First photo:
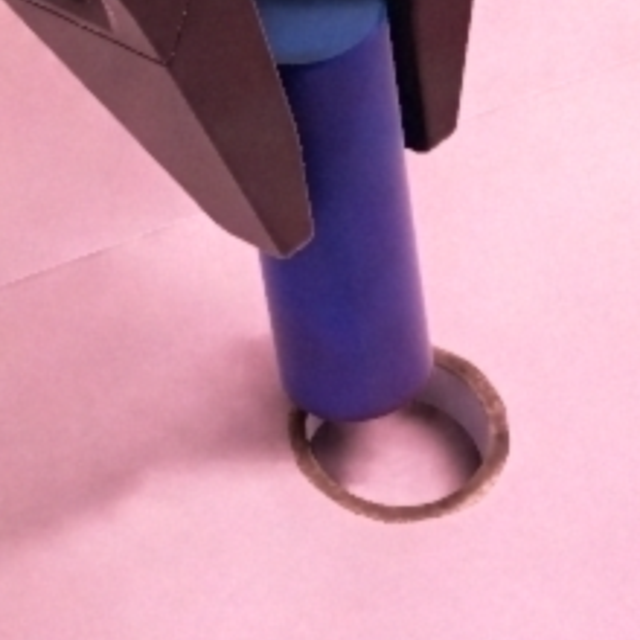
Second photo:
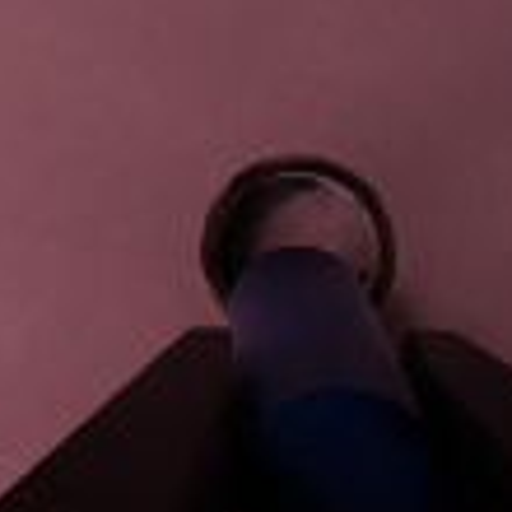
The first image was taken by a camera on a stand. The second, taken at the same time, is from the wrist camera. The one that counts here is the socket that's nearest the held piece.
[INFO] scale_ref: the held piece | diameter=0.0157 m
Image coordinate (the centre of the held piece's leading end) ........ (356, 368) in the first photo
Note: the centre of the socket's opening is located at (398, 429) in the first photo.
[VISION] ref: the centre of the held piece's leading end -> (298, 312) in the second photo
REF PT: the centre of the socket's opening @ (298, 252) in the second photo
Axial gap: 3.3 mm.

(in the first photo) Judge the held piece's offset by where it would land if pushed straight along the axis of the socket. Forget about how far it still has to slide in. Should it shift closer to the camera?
Yes
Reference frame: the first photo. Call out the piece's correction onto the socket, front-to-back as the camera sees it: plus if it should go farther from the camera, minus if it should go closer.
-4.6 mm
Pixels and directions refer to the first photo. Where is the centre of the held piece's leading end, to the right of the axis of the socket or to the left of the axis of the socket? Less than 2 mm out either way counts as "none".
left
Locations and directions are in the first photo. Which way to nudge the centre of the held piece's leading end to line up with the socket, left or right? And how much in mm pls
4.9 mm right
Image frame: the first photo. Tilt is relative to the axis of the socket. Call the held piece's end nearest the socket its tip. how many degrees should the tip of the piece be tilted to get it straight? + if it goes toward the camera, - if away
-8.3°
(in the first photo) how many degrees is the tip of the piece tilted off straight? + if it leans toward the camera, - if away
+8.3°
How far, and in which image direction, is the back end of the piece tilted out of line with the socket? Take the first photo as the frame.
10.0° to the left
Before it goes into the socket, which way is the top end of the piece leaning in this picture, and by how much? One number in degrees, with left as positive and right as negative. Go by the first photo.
10.0°
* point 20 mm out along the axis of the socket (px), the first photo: (411, 317)
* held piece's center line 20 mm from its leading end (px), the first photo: (334, 230)
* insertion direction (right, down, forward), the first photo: [-0.01, 0.58, 0.81]
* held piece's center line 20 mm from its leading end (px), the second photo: (310, 368)
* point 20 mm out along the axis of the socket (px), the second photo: (310, 251)
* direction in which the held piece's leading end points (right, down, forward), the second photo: [0.01, -0.16, 0.99]
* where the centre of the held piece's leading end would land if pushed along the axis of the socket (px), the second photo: (296, 311)
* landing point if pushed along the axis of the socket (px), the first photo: (354, 386)
